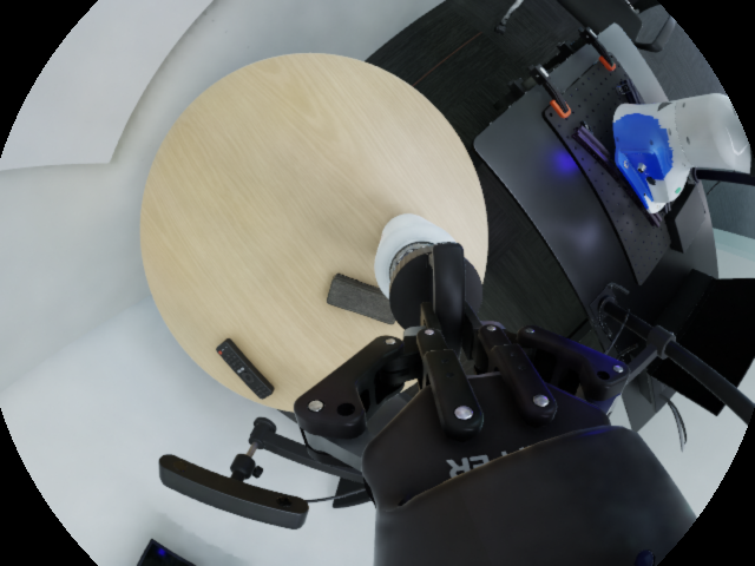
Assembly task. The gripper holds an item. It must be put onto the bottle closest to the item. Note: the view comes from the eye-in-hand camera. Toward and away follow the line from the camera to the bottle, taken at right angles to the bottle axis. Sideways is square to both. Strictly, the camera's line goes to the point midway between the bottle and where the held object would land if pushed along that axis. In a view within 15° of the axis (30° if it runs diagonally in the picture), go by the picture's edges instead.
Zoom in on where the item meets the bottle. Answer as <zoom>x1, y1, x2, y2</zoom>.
<zoom>360, 190, 510, 340</zoom>
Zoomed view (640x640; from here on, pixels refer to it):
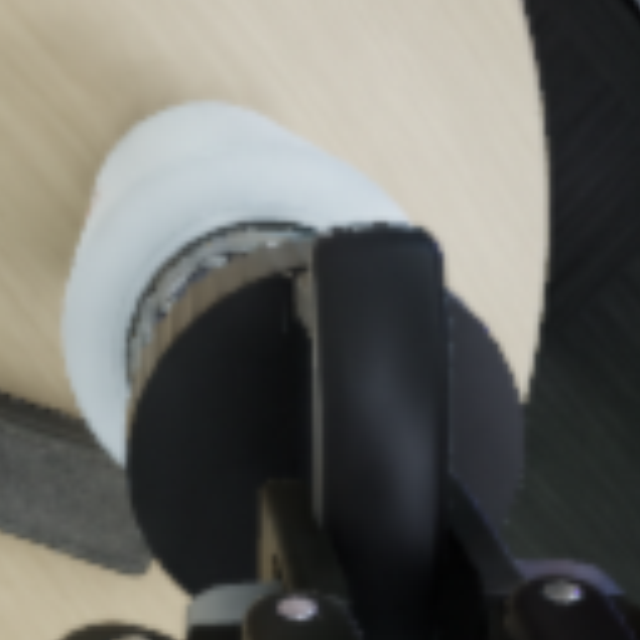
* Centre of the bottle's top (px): (272, 377)
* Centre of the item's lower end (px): (313, 419)
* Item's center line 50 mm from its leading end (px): (363, 544)
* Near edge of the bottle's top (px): (216, 250)
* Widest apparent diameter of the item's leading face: 370 px
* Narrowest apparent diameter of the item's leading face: 342 px
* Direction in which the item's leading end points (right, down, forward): [0.04, -0.34, 0.94]
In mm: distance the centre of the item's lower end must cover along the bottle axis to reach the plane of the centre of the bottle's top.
Unclear at this size: about 23 to 48 mm. A closer look would help.
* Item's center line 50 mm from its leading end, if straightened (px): (362, 529)
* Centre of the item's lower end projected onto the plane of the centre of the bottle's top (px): (292, 374)
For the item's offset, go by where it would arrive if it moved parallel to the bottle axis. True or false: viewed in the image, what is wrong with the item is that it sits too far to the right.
True
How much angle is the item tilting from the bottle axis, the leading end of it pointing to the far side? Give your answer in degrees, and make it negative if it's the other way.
-3
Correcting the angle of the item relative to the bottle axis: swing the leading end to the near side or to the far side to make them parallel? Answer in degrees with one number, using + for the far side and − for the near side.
3
